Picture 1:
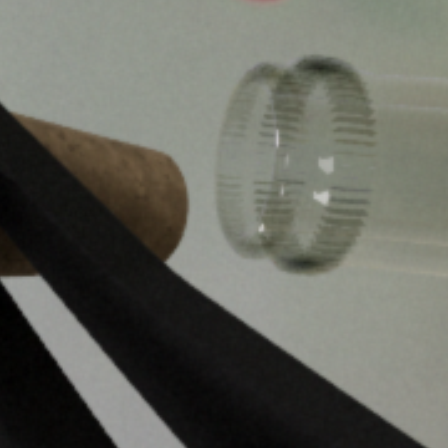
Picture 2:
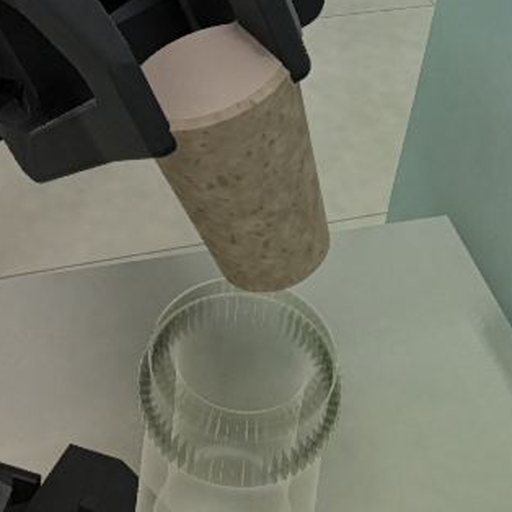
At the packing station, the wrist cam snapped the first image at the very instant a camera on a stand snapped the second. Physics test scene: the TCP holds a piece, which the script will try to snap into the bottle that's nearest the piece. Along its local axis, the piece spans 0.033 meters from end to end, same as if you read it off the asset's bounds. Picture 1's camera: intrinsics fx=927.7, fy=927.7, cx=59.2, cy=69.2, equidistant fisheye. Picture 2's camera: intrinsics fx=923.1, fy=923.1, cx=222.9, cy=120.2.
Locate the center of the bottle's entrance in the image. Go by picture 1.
(243, 159)
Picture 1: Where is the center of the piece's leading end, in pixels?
(155, 210)
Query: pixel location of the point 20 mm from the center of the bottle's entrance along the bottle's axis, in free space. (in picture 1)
(106, 145)
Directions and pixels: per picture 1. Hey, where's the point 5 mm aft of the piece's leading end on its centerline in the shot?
(125, 207)
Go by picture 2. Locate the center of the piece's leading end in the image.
(276, 253)
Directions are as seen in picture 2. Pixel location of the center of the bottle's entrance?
(244, 344)
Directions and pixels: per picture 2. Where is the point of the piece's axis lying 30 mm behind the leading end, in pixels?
(213, 90)
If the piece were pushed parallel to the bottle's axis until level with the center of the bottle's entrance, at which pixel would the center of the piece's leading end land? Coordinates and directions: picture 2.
(268, 304)
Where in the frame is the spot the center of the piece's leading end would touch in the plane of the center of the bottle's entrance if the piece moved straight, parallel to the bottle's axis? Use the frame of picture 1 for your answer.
(234, 217)
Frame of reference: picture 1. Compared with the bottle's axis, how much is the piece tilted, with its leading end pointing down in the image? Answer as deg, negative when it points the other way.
1
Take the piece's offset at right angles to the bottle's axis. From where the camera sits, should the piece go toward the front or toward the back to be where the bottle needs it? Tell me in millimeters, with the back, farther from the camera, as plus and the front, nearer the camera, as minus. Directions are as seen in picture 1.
-1.6 mm
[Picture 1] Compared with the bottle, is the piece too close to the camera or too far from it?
Too far
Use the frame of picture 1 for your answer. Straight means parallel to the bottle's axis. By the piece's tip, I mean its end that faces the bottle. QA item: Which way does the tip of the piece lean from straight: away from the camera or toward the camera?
The tip leans 21° away from the camera.
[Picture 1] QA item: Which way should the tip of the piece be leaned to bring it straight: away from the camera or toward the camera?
The tip should be leaned 21° toward the camera.
